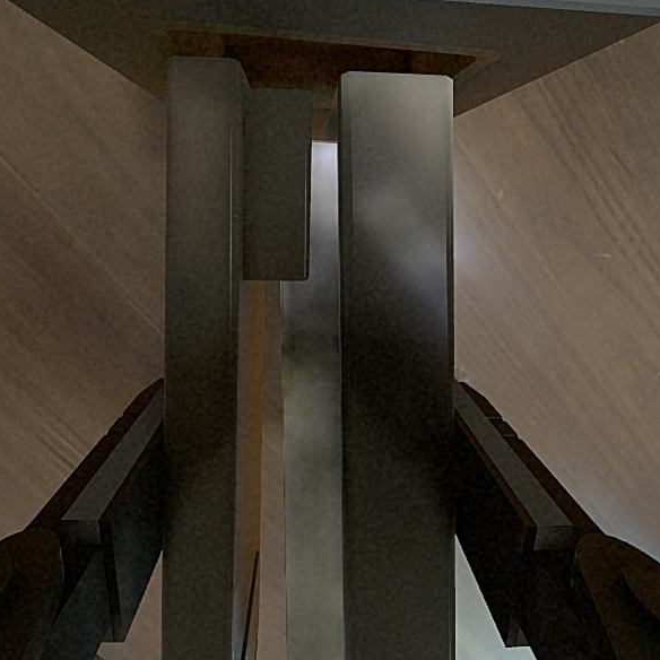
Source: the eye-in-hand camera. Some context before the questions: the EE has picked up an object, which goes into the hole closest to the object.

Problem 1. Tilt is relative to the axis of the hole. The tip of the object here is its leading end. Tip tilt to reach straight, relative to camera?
7° toward the camera.

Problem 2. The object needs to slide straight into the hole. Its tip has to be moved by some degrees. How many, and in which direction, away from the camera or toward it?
7 degrees, toward the camera.

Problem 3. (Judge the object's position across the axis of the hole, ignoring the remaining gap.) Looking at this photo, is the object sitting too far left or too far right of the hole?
It's sitting too far left.
